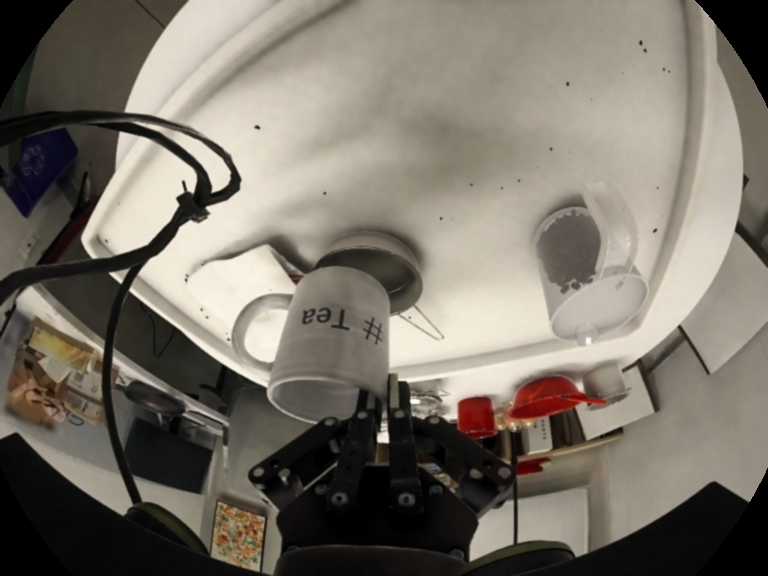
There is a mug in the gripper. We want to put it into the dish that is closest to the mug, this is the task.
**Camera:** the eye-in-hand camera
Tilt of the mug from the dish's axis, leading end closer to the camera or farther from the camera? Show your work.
If it were straight, the mug would be seen about 55° from end-on
It's seen about 47° from end-on
Its rear end leans 55 - 47 = 8° closer to the camera, so its leading end points farther from the camera
Answer: Farther
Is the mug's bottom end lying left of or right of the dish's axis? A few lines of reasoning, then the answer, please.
Leading end at (341, 302), dish at (366, 288)
Gap along the axis ≈ 16.2 mm
Pushed straight in, it lands at (344, 287)
Its miss has a component of 22.0 px left
Scale that way ≈ 1.13 px/mm
Offset = 22.0 / 1.13 = 19.5 mm
Answer: Left
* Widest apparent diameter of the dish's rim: 102 px
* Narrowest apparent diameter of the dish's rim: 65 px
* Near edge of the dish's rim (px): (374, 251)
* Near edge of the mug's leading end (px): (345, 265)
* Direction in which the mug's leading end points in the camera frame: [0.01, -0.69, 0.72]
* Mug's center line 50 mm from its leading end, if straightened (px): (332, 355)
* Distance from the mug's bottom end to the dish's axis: 19.8 mm
